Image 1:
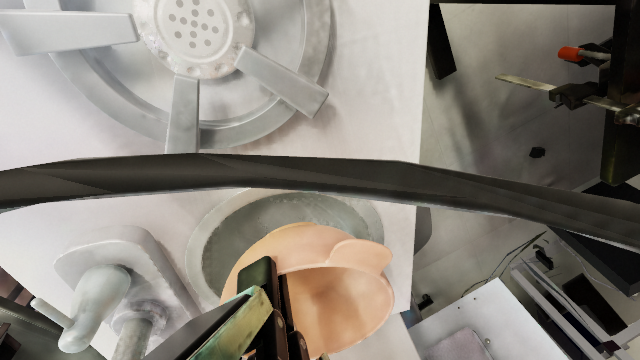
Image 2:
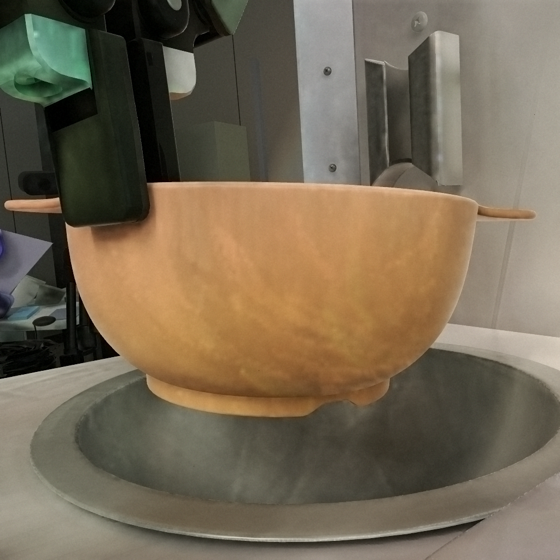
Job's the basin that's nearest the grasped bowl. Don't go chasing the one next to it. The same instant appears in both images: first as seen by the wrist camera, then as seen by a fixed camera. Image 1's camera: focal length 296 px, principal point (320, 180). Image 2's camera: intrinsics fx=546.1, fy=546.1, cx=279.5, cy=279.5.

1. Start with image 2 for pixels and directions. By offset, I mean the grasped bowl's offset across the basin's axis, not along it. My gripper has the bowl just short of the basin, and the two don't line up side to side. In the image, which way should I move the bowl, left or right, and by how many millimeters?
Right, 13.9 mm
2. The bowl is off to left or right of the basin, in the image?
Left
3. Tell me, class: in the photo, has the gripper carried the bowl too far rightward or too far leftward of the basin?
It has carried it too far leftward.
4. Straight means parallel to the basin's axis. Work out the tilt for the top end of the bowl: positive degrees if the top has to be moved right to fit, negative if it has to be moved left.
-4.3°
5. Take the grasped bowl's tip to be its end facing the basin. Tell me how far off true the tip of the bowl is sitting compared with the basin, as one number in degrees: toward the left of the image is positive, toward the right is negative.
4.3°
